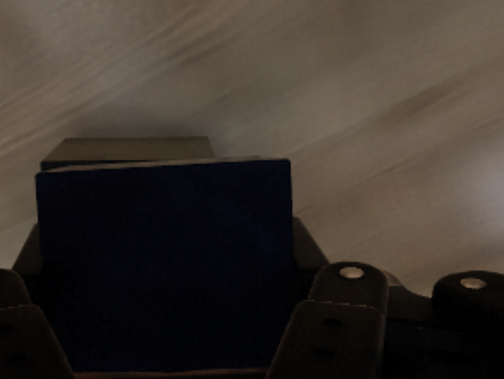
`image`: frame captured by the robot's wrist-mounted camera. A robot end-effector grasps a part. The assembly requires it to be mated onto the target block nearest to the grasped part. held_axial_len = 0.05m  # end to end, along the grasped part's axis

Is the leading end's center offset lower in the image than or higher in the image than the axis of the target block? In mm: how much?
higher, 20.5 mm
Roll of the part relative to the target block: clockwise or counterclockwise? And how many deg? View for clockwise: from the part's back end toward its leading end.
counterclockwise, 3 degrees
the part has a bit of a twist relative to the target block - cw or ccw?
ccw
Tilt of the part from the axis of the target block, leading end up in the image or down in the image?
down
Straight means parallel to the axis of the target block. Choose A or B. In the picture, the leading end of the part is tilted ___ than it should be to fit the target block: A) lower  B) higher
A
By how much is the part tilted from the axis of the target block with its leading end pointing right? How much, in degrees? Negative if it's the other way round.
0
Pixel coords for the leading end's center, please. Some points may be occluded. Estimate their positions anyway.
[168, 254]
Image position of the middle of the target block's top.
[130, 246]
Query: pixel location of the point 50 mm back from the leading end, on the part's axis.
[168, 293]
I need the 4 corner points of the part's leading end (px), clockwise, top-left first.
[67, 166], [258, 155], [265, 339], [81, 349]
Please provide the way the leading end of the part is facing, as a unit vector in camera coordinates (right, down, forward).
[0.00, -0.15, 0.99]
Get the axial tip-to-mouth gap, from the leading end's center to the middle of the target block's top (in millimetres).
81.1 mm
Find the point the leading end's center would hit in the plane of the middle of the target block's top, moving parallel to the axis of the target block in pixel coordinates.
[169, 193]
